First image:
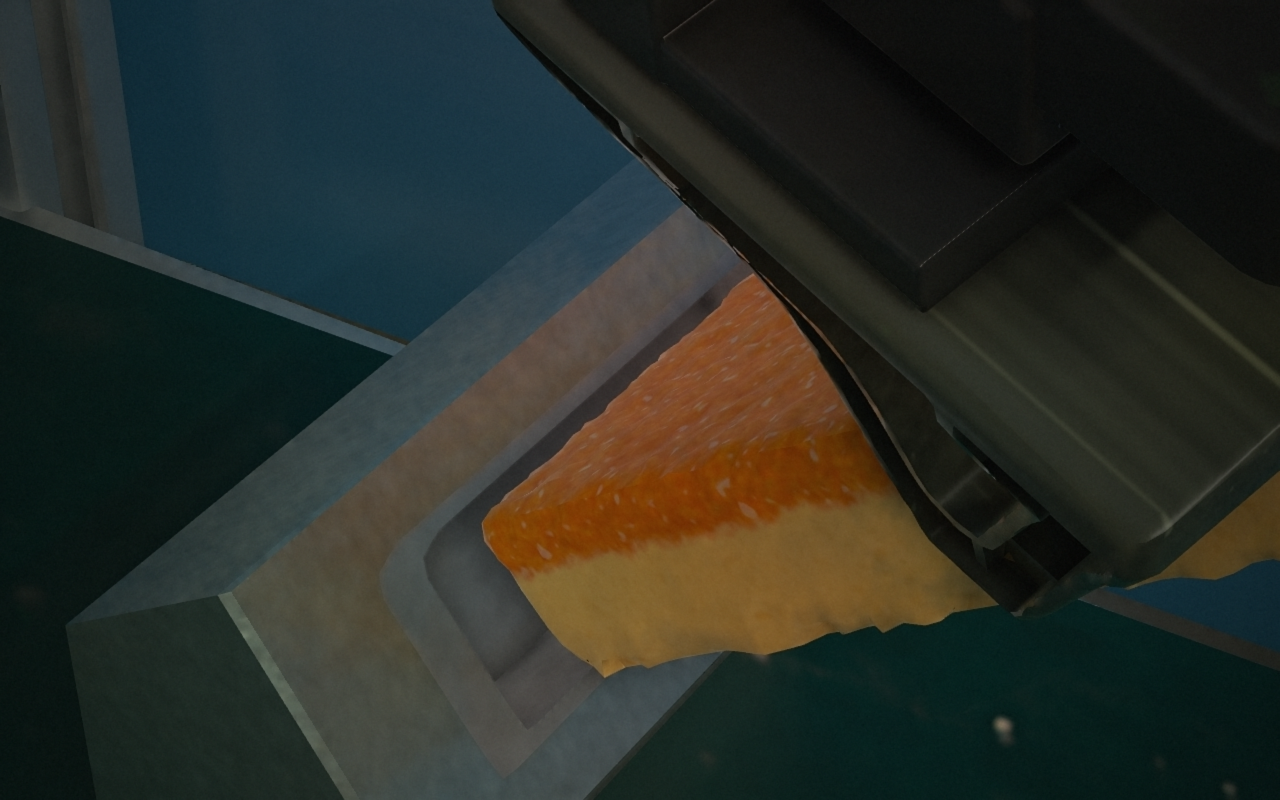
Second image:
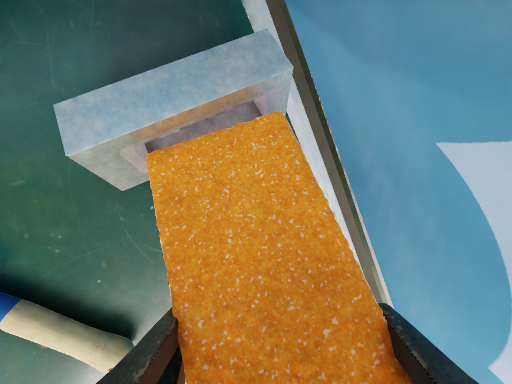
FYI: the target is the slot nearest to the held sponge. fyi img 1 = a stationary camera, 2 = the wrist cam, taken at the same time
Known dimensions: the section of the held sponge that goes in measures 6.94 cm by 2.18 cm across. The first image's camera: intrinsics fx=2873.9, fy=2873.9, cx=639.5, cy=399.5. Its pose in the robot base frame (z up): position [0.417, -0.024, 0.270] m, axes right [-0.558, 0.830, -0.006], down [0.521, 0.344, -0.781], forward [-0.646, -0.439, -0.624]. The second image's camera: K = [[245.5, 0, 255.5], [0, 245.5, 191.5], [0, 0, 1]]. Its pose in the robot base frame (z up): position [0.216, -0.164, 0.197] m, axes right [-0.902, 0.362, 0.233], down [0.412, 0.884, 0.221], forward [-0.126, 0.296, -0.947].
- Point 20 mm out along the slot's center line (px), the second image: (222, 163)
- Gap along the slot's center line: 9.2 mm
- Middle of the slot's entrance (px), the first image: (656, 467)
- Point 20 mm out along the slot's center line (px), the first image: (783, 440)
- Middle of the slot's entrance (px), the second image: (207, 132)
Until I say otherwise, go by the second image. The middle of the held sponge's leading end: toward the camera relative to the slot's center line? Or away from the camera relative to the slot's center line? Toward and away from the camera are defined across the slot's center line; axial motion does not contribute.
Toward
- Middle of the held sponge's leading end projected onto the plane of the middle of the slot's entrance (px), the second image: (212, 128)
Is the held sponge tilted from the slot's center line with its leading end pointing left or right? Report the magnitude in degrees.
6° right
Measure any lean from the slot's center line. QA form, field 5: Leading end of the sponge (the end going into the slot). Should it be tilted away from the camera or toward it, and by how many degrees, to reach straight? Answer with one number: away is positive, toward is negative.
-5°
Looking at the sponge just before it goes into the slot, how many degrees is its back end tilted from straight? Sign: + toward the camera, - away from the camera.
+5°
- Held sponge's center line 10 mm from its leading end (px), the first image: (772, 407)
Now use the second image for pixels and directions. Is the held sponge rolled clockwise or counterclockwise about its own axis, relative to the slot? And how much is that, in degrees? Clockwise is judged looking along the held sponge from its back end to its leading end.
2° counterclockwise
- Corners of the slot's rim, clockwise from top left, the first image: (413, 553), (774, 228), (863, 394), (523, 737)
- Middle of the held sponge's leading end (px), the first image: (717, 422)
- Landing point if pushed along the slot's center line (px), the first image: (661, 434)
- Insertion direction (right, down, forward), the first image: [-0.68, 0.16, 0.72]
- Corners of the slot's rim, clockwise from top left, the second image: (131, 147), (268, 93), (267, 121), (152, 168)
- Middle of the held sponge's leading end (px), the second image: (218, 141)
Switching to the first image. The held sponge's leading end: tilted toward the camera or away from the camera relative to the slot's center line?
Away
